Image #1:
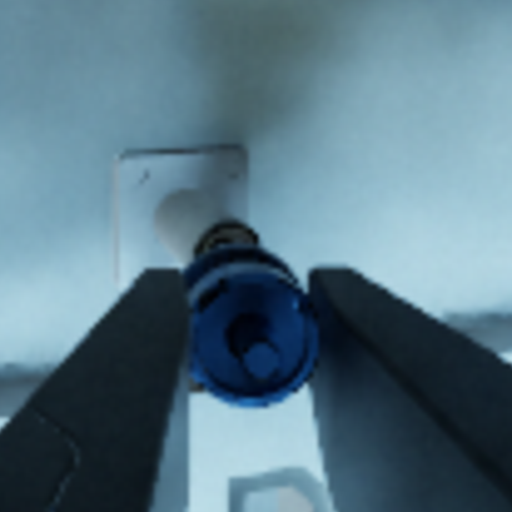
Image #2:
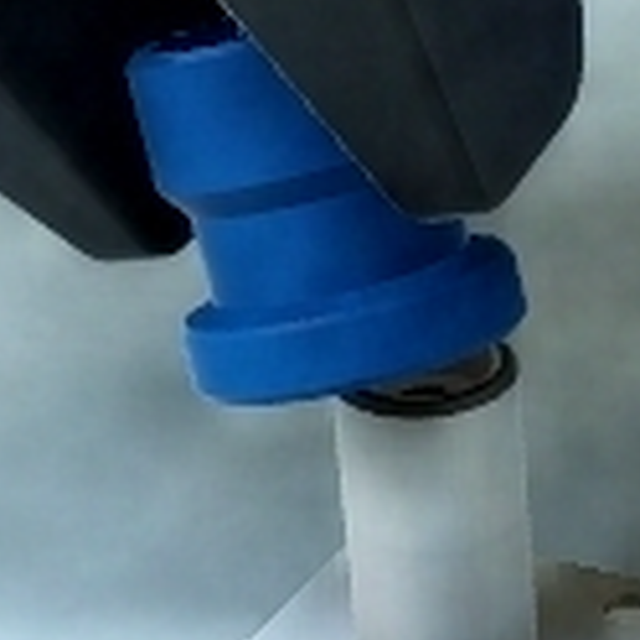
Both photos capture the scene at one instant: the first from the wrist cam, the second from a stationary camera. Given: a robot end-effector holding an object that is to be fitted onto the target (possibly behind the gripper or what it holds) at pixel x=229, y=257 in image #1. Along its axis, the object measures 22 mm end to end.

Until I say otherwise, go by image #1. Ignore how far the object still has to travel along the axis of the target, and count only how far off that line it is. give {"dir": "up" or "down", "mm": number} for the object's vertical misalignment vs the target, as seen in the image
{"dir": "down", "mm": 4.9}

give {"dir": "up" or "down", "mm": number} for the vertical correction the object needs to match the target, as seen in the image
{"dir": "up", "mm": 4.9}

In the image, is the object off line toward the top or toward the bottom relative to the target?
Toward the bottom

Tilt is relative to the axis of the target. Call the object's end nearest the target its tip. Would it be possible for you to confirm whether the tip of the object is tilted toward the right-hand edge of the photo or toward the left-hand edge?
It is tilted toward the right-hand edge.

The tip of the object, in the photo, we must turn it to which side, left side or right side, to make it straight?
left

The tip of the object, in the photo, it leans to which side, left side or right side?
right

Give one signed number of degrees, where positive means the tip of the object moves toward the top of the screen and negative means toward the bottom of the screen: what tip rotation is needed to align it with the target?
9

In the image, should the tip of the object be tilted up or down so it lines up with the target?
up

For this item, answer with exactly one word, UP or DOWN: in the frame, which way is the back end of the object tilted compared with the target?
UP
